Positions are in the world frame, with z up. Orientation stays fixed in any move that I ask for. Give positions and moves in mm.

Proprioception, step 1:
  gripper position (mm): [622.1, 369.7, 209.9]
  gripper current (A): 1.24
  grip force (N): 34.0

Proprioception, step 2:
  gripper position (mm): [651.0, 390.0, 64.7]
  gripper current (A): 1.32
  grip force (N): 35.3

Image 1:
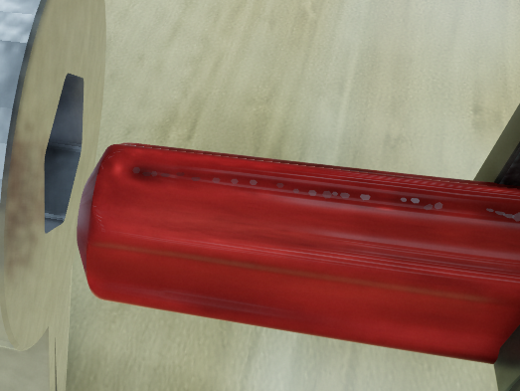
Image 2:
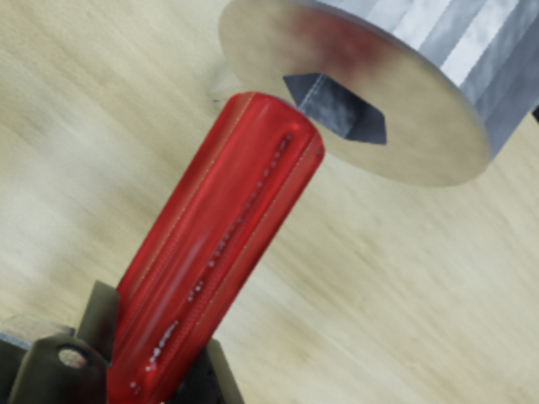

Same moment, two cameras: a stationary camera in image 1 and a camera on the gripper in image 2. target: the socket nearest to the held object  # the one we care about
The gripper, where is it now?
[651.0, 390.0, 64.7]

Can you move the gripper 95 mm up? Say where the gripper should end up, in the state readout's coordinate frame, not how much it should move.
[651.0, 390.0, 159.7]

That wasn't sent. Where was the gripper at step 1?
[622.1, 369.7, 209.9]
